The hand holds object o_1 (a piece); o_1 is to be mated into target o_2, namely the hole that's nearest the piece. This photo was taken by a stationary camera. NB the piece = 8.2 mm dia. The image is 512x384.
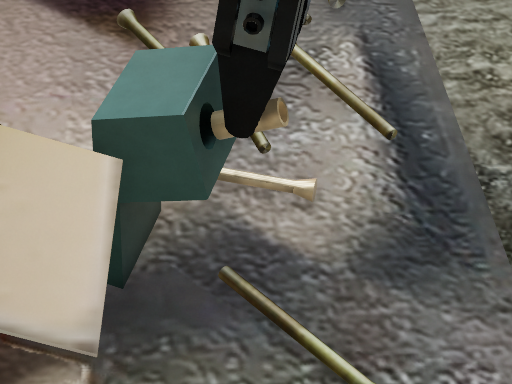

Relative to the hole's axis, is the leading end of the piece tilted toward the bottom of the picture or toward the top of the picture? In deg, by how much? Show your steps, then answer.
Leading end at (217, 125)
20 mm back along its center line: (280, 112)
If it were straight, that would be at (283, 122)
The difference has a component of 9.8 px toward the top of the picture
At about 3.54 px/mm, that's 9.8 / 3.54 = 2.8 mm
Its rear end leans asin(2.8 / 20) = 8° that way, so its leading end points toward the bottom of the picture
So: 8 deg down
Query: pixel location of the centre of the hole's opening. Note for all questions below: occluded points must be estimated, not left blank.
(208, 126)
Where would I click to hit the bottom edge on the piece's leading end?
(219, 139)
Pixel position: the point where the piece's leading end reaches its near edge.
(211, 126)
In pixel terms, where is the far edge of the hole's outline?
(216, 125)
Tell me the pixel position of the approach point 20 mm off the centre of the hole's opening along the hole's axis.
(273, 122)
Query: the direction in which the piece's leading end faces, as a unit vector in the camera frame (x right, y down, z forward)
[-0.91, 0.17, 0.38]
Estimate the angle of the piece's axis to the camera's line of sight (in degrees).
66
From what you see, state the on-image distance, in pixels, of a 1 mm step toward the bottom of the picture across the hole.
3.5
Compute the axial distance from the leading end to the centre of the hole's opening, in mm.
2.7
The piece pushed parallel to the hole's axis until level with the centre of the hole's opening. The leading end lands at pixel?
(208, 126)
